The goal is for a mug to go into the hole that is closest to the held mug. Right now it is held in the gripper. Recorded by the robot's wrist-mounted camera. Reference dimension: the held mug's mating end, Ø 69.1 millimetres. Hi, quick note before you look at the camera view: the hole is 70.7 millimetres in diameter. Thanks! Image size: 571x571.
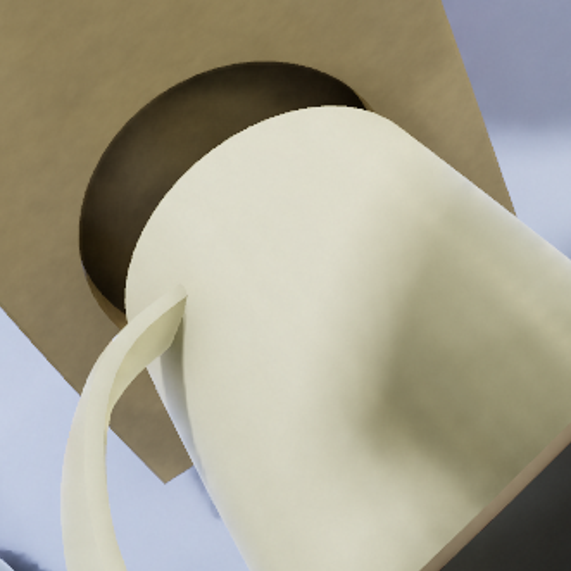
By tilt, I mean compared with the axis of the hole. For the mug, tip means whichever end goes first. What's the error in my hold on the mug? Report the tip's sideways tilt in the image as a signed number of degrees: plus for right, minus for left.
-4°
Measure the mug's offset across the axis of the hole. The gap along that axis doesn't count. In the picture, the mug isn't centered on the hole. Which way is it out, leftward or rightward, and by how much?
Rightward, 2.8 mm
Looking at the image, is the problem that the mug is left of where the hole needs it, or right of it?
It's right of it.
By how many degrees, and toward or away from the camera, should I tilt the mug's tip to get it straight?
11 degrees, away from the camera.
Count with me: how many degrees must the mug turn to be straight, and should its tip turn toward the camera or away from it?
11 degrees, away from the camera.
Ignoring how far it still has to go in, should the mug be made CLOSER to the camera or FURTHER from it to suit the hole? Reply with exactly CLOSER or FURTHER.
CLOSER
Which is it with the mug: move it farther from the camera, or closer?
Move it closer to the camera, 2.0 mm.
